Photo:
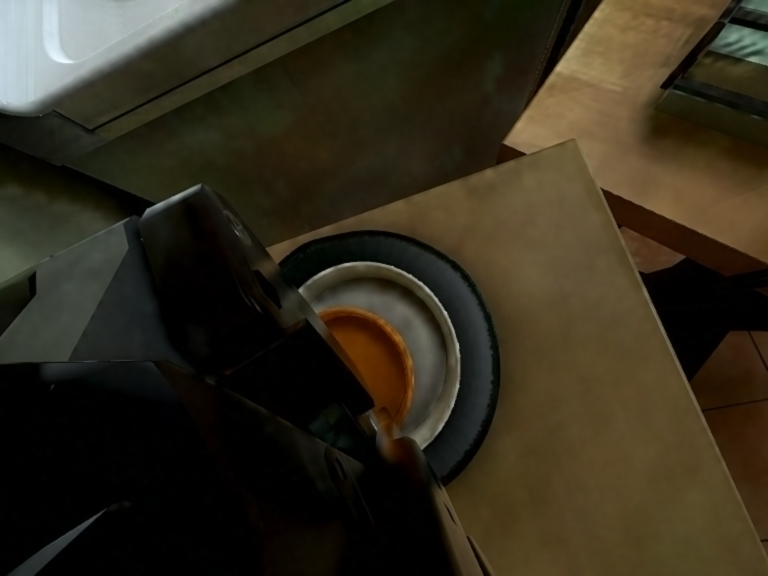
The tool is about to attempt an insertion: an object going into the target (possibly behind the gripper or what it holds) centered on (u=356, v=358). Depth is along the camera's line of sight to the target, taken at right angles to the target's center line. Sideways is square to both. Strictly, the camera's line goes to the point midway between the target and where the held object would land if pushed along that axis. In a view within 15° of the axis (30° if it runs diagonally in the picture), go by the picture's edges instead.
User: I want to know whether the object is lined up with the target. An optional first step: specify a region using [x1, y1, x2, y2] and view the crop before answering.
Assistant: [190, 180, 580, 570]
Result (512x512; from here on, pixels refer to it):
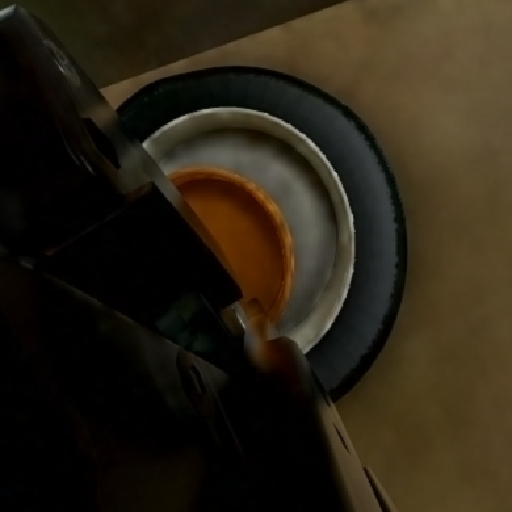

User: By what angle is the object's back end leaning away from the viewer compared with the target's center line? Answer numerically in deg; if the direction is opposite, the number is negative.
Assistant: 1

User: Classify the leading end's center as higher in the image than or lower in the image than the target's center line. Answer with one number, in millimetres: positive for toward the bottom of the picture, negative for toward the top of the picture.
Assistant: 5.2

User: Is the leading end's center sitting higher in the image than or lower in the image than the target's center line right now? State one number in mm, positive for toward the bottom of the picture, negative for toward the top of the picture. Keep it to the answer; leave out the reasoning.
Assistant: 5.2

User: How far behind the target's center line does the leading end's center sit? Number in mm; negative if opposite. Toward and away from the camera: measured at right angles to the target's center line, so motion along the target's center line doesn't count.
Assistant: 3.8

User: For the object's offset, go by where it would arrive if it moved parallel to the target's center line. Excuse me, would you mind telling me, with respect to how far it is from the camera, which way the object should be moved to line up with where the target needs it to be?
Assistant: Nearer the camera

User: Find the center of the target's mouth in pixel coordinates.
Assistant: (218, 234)

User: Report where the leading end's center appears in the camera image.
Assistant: (210, 255)

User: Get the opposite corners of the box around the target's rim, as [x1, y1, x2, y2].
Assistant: [109, 112, 347, 368]

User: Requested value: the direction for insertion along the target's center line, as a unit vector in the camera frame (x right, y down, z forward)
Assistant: [0.22, 0.13, 0.97]

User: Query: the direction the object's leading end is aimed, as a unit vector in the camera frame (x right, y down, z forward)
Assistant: [0.24, 0.12, 0.96]

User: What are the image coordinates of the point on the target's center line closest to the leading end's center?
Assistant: (214, 236)

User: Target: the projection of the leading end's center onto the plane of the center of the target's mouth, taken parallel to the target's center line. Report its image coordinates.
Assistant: (215, 252)
